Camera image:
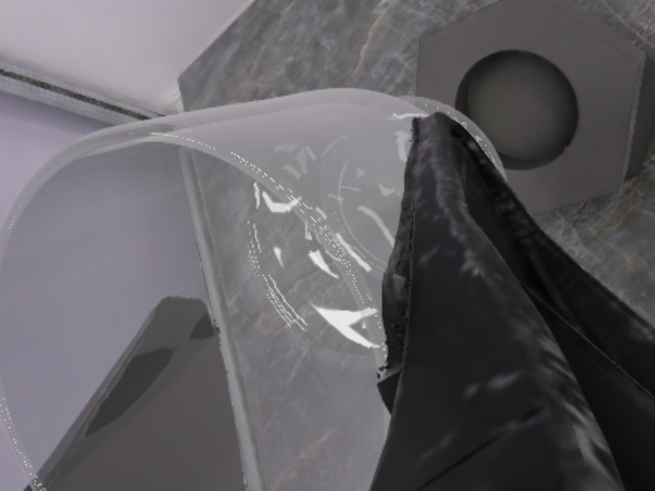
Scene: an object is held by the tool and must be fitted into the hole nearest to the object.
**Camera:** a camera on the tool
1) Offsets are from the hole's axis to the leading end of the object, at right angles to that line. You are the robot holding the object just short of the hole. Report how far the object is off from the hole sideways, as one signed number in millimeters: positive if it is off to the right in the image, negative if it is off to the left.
+5.1 mm
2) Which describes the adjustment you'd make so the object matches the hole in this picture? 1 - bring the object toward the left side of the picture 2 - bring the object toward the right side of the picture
1
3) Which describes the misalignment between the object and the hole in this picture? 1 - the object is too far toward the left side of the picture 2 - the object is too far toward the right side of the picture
2
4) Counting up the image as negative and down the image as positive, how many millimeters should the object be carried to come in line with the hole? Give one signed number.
+4.4 mm
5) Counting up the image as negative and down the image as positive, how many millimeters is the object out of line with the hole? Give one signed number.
-4.4 mm
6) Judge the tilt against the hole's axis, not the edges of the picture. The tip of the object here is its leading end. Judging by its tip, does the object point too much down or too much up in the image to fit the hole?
down
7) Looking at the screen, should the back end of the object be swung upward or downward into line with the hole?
downward
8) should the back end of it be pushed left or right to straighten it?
left
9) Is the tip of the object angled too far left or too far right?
Too far left
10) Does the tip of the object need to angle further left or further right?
Further right
